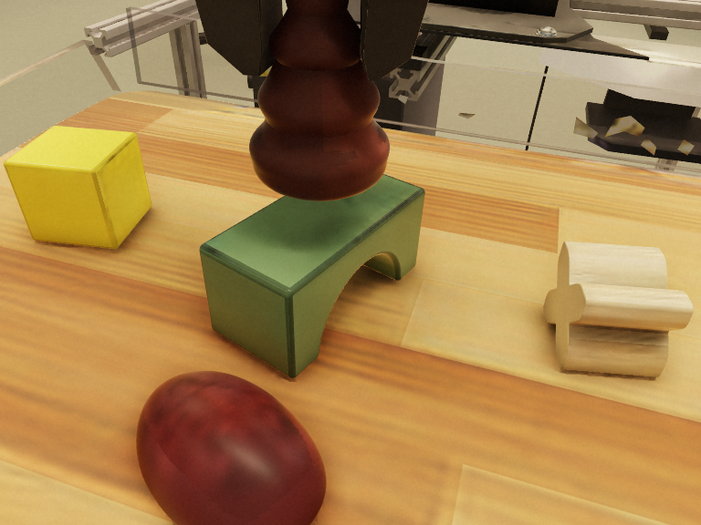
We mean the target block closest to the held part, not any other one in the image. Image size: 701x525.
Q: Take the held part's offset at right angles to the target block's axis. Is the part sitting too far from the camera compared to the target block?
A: No
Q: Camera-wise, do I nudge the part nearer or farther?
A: farther
